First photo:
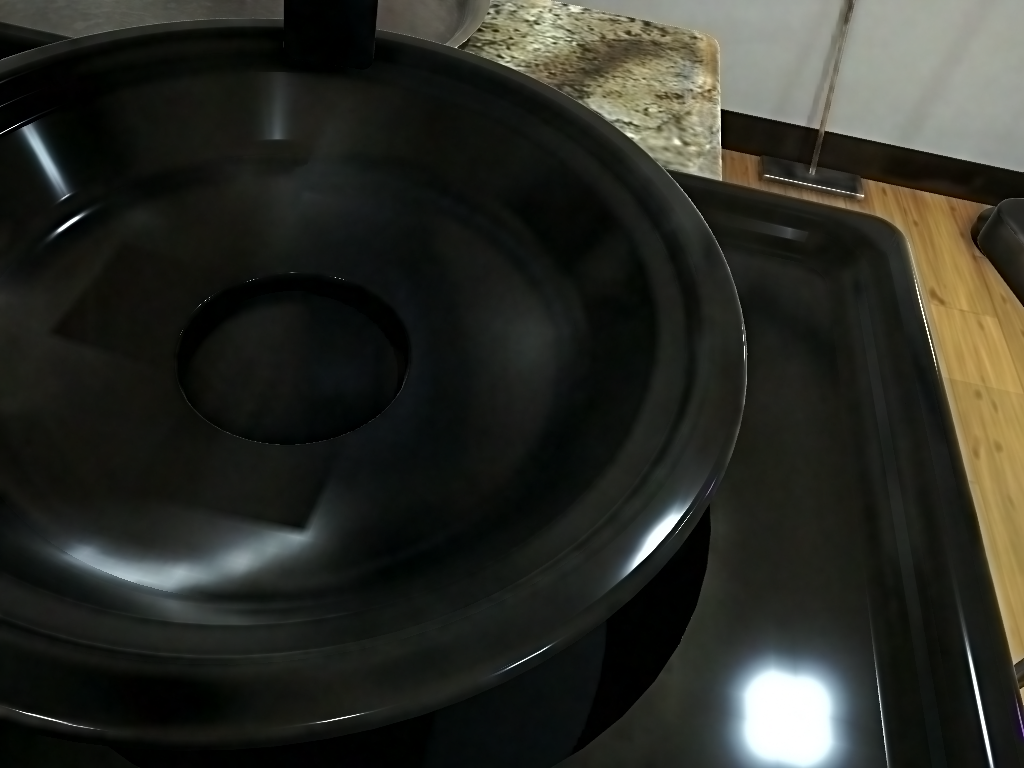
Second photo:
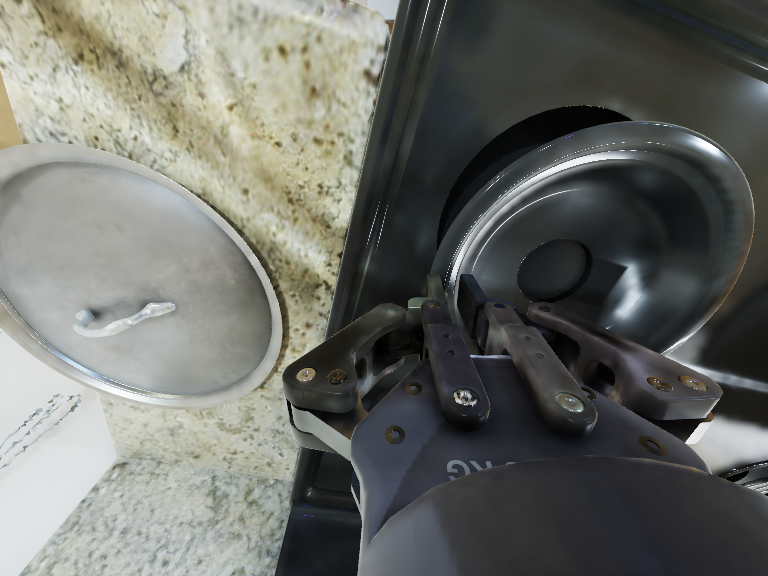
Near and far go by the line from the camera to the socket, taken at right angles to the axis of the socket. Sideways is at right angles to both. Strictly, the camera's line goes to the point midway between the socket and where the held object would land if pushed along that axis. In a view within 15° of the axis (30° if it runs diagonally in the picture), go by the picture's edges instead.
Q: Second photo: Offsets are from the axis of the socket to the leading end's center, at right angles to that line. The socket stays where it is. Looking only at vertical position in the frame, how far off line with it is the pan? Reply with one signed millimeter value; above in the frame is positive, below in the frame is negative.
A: -17.1 mm
